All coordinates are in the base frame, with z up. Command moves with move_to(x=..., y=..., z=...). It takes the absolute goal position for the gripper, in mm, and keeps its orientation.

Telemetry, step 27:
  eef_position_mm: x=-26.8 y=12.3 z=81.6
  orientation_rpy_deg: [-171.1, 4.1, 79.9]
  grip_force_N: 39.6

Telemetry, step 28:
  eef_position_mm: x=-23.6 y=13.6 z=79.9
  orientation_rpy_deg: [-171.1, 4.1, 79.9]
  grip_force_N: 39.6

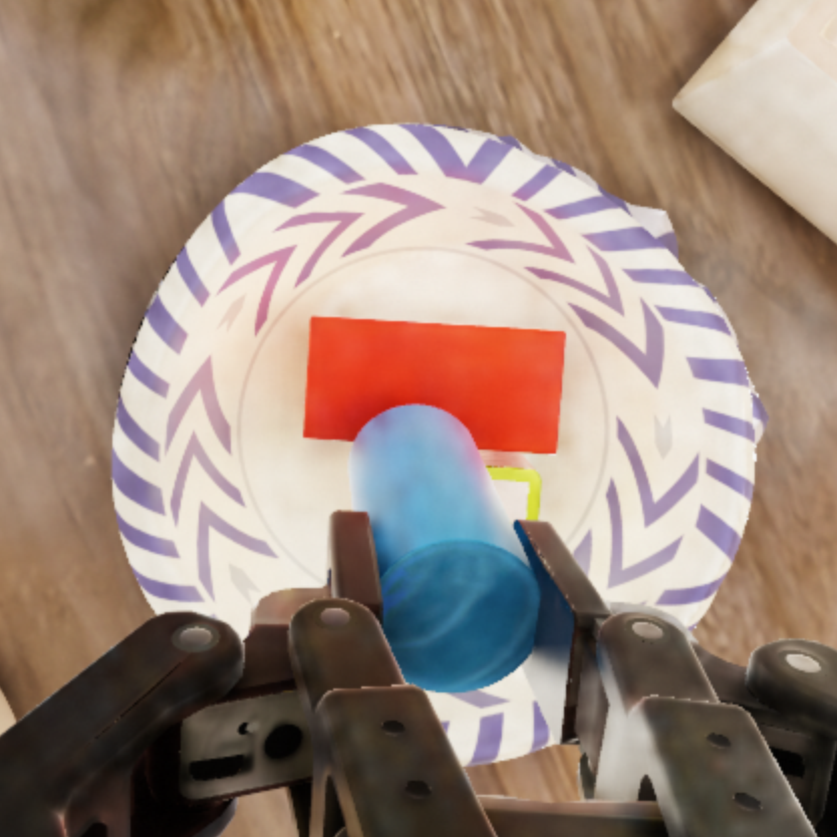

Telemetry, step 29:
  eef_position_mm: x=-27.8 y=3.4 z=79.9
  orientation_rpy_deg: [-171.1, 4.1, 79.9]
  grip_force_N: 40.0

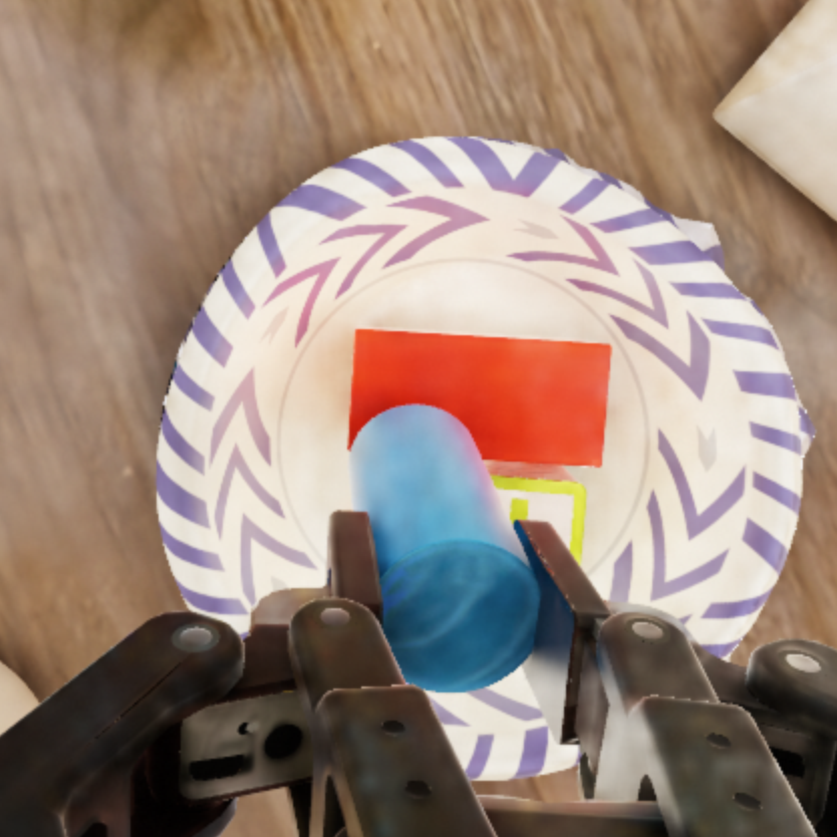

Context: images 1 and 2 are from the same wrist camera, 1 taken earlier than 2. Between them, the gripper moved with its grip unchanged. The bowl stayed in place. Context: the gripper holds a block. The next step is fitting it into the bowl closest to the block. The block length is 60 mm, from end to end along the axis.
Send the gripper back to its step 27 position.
move_to(x=-26.8, y=12.3, z=81.6)
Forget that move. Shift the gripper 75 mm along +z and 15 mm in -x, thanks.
move_to(x=-42.8, y=3.4, z=154.9)
